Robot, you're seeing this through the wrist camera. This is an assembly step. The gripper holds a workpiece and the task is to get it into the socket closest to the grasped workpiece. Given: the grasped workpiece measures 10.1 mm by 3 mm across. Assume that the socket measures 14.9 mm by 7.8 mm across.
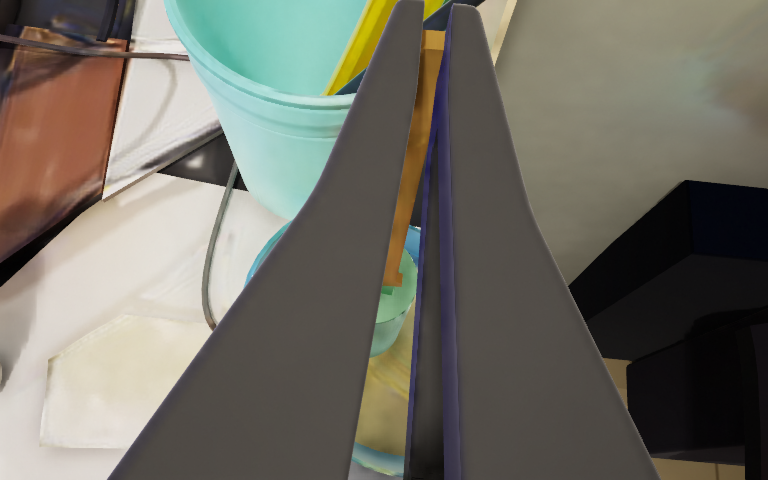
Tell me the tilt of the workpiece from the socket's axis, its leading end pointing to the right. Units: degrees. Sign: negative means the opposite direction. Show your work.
Leading end at (384, 280)
50 mm back along its center line: (396, 215)
If it were straight, that would be at (401, 217)
The difference has a component of 5.9 px to the left
At about 4.58 px/mm, that's 5.9 / 4.58 = 1.3 mm
Its back end leans asin(1.3 / 50) = 1° that way, so its leading end points to the right
Answer: 1

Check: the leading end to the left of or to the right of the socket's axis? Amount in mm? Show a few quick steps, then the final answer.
Leading end at (384, 280), socket at (371, 278)
Gap along the axis ≈ 6.2 mm
Pushed straight in, it lands at (383, 286)
Its miss has a component of 13.3 px to the right
Scale that way ≈ 3.38 px/mm
Offset = 13.3 / 3.38 = 3.9 mm
Answer: 3.9 mm right

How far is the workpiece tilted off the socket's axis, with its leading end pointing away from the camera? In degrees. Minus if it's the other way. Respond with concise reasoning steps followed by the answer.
If it were straight, the workpiece would be seen about 17° from end-on
It's seen about 17° from end-on
Its back end leans 17 - 17 = 0°
Answer: 0

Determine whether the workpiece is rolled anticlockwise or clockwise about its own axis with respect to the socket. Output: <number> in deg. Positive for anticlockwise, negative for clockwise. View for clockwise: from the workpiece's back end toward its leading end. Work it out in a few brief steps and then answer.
Across its leading end, its midline runs from (367, 279) to (402, 282)
Matched to the socket, that would run from (368, 277) to (401, 284)
So it's rolled about 9° anticlockwise
Answer: 9

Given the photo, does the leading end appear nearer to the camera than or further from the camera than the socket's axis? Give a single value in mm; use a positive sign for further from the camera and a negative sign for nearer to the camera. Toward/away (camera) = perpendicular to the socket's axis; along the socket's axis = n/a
-1.7

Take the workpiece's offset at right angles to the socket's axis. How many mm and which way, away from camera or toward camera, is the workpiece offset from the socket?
1.7 mm toward the camera.

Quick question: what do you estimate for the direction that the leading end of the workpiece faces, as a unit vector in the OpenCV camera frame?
[-0.05, 0.34, 0.94]

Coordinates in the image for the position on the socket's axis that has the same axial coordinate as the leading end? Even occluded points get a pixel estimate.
(372, 272)
